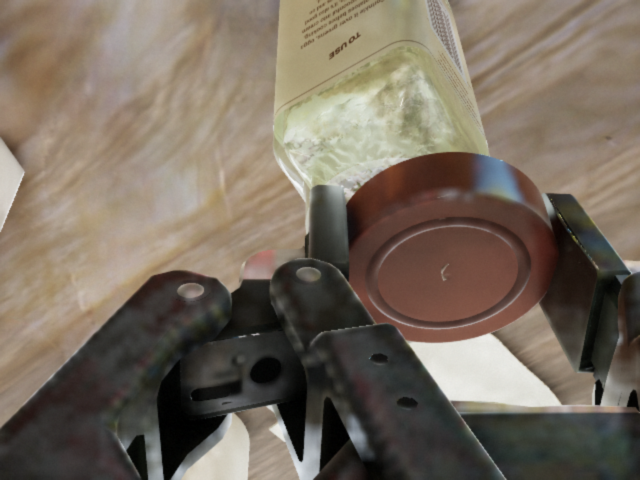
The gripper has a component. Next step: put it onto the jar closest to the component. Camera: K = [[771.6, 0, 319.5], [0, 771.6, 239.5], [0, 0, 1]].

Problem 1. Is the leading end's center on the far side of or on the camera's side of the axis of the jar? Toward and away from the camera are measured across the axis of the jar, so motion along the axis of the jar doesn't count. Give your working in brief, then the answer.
Leading end at [440, 233], jar at [391, 224]
Gap along the axis ≈ 6.7 mm
Pushed straight on, it lands at [436, 212]
Its miss has a component of 6.1 px towards the camera
Scale that way ≈ 3.24 px/mm
Offset = 6.1 / 3.24 = 1.9 mm
Answer: camera's side
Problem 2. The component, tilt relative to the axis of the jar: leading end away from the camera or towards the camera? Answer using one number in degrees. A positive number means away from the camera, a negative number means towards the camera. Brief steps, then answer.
Leading end at [440, 233]
10 mm back along its center line: [445, 268]
If it were straight, that would be at [445, 268]
The difference has a component of 0.2 px away from the camera
At about 3.27 px/mm, that's 0.2 / 3.27 = 0.1 mm
Its rear end leans asin(0.1 / 10) = 1° that way, so its leading end points towards the camera
Answer: -1
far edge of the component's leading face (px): [447, 300]
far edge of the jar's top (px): [401, 281]
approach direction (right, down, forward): [-0.01, -0.71, 0.71]
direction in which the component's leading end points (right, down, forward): [-0.01, -0.71, 0.70]
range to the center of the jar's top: 17.3 cm
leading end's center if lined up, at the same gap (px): [393, 246]
